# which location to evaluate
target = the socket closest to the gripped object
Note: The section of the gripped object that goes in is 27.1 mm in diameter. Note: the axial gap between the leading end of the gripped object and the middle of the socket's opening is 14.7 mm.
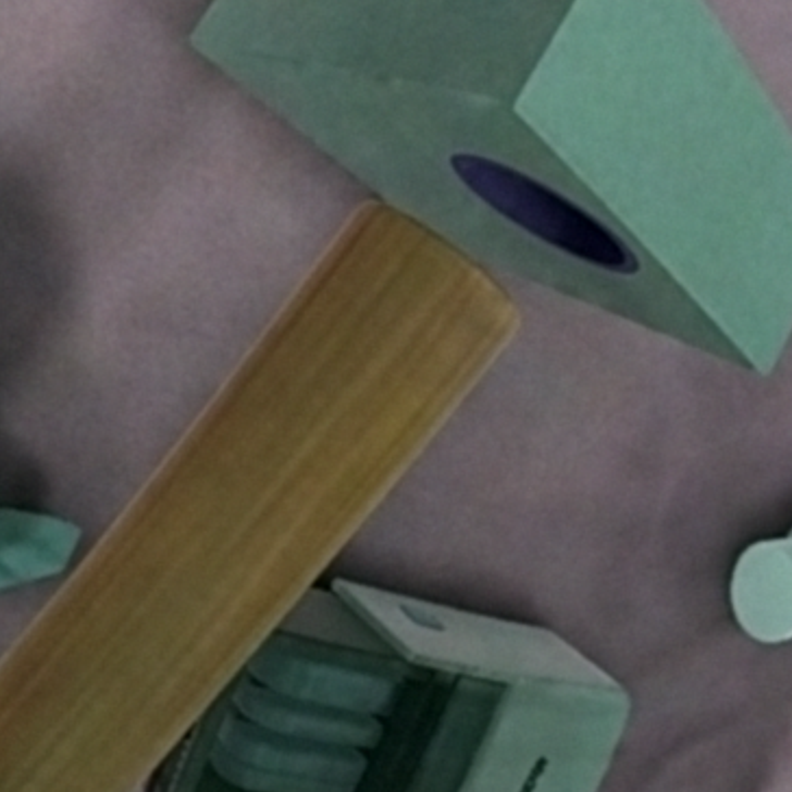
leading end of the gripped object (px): (446, 256)
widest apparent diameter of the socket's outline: 188 px
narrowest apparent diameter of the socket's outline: 42 px
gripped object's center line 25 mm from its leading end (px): (332, 403)
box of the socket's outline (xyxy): [463, 162, 625, 265]
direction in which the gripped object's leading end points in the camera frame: [0.62, -0.78, 0.07]
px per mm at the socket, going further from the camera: 1.5
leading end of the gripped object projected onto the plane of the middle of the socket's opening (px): (501, 166)
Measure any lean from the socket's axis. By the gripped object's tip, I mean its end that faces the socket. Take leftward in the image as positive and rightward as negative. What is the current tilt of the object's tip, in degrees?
-6°
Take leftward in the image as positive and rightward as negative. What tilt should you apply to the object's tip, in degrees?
6°
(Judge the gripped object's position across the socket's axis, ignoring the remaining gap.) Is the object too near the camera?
Yes
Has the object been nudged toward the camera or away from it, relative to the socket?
Toward it
